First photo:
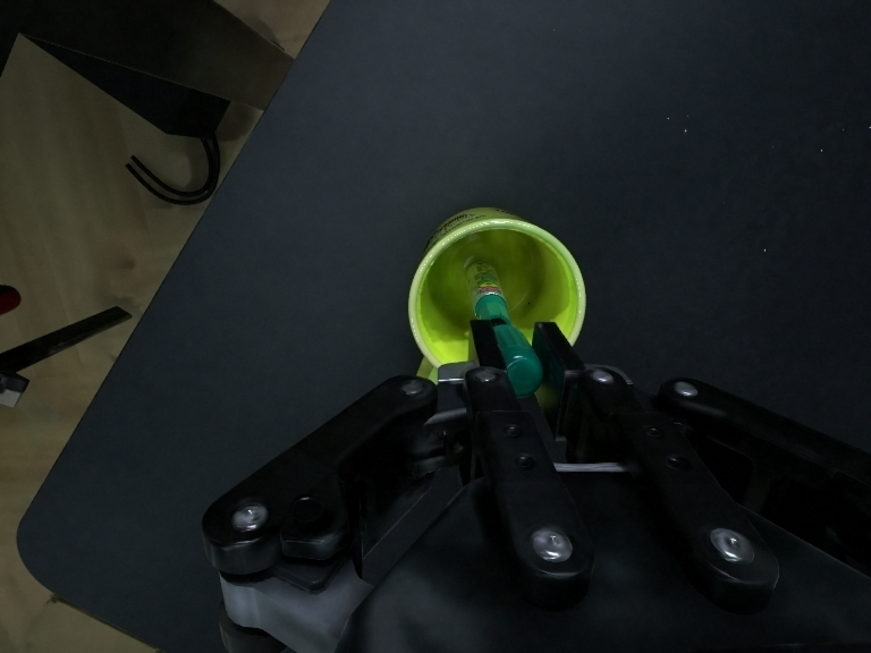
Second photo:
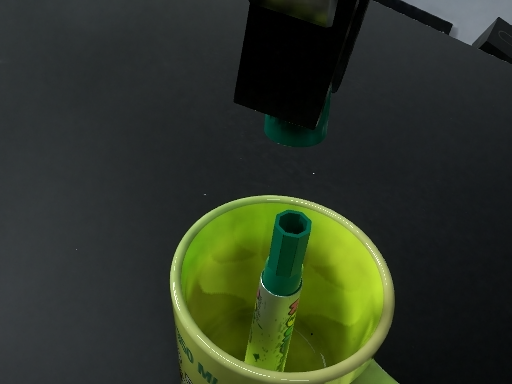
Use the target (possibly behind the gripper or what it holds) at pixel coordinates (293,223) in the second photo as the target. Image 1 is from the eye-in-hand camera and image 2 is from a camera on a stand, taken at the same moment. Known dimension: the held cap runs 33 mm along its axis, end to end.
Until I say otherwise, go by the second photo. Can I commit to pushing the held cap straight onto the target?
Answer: Not yet. Swing the held cap's rear end 4 deg right and 3 deg towards the camera, pivoting on its leading end. Move the held cap 4.4 mm right and 0.9 mm away from the camera. Then slide it straight on.
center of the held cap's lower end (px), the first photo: [503, 348]
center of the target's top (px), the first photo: [497, 328]
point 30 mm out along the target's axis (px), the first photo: [504, 352]
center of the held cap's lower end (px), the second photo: [295, 131]
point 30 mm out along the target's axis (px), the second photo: [307, 151]
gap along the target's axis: 36.6 mm
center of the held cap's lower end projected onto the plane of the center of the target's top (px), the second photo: [279, 222]
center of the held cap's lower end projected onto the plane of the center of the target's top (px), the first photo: [493, 319]

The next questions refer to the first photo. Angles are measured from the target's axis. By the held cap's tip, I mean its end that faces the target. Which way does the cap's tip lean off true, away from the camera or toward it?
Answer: Away
